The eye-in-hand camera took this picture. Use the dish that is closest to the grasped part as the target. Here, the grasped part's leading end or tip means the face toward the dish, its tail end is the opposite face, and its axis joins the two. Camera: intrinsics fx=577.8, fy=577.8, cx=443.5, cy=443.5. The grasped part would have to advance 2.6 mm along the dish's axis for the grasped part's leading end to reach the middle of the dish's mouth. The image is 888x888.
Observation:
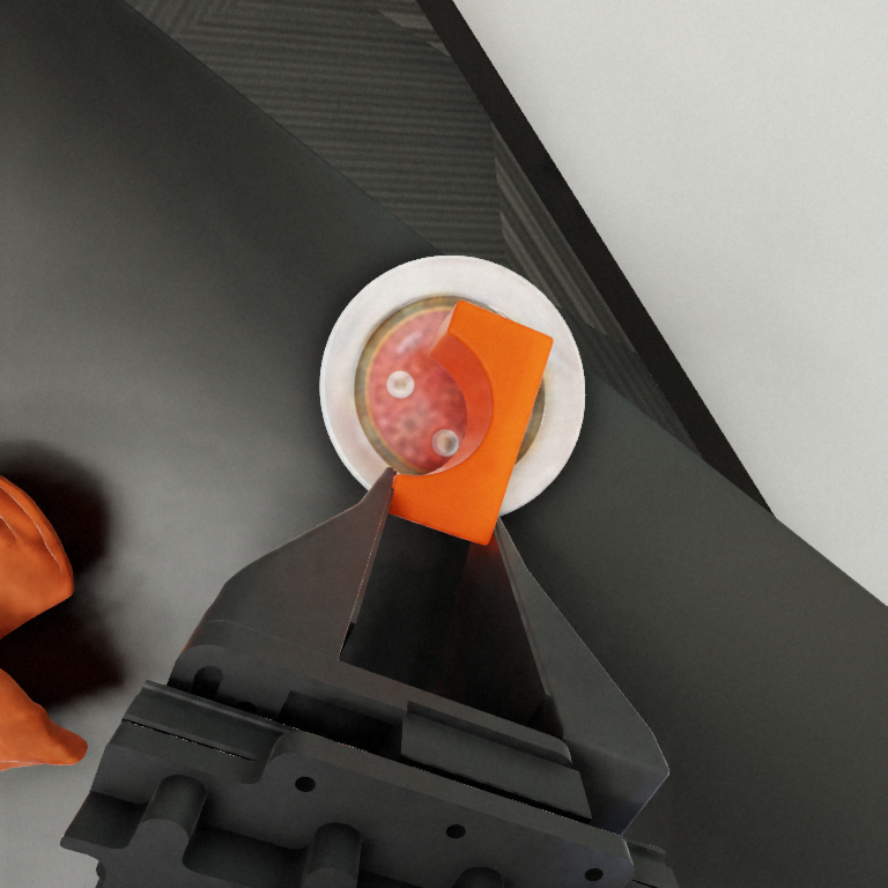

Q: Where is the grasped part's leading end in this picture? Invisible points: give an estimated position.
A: [450, 432]
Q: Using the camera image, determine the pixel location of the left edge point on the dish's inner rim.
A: [325, 385]
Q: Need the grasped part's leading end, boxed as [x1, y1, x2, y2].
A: [373, 327, 520, 539]
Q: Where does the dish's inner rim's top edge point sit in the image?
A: [458, 260]
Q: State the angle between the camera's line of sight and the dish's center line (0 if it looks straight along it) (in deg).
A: 13.9
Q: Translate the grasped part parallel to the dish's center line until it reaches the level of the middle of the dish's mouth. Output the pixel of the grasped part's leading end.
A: [448, 432]
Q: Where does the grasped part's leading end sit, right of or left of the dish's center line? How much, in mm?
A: 3.1 mm left
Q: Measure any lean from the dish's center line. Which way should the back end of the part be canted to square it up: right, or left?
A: It should be canted left.
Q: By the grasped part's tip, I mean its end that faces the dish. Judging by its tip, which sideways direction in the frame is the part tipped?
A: Left
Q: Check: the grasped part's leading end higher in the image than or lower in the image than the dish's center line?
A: Lower
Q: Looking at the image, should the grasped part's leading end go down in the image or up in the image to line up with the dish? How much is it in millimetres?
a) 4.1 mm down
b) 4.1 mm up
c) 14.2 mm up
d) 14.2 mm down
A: c
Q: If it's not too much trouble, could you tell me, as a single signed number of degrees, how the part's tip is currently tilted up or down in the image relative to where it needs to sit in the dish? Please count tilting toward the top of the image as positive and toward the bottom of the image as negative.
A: -2.4°
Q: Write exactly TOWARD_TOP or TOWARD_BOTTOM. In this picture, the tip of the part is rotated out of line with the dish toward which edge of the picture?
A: TOWARD_BOTTOM
